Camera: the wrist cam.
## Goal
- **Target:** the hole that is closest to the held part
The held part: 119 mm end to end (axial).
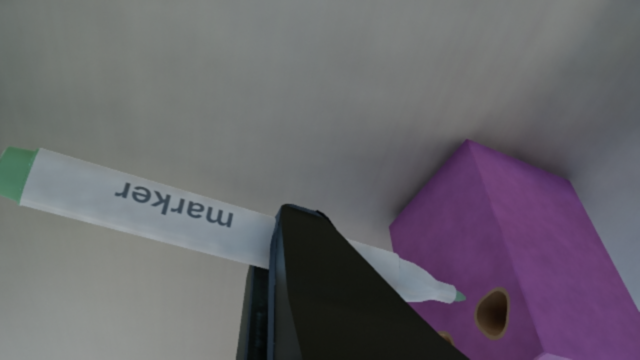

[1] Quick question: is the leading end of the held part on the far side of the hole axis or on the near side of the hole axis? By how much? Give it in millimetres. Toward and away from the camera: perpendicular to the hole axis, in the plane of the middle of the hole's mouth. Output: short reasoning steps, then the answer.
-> Leading end at [464, 298], hole at [492, 313]
Gap along the axis ≈ 13.7 mm
Pushed straight in, it lands at [502, 309]
Its miss has a component of 8.9 px to the near side
Scale that way ≈ 2.4 px/mm
Offset = 8.9 / 2.4 = 3.7 mm
=> Near side, 3.7 mm
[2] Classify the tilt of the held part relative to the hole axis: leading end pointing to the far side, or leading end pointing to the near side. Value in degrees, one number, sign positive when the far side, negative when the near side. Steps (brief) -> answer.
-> Leading end at [464, 298]
50 mm back along its center line: [304, 253]
If it were straight, that would be at [304, 252]
The difference has a component of 0.0 px to the near side
At about 1.47 px/mm, that's 0.0 / 1.47 = 0.0 mm
Its back end leans asin(0.0 / 50) = 0° that way
=> 0
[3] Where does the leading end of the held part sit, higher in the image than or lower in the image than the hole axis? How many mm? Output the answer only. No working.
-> Higher, 1.9 mm
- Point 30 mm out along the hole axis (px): [407, 289]
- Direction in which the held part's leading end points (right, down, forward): [0.89, 0.30, 0.35]
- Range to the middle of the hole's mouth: 17.6 cm
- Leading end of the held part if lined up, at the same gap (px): [455, 302]
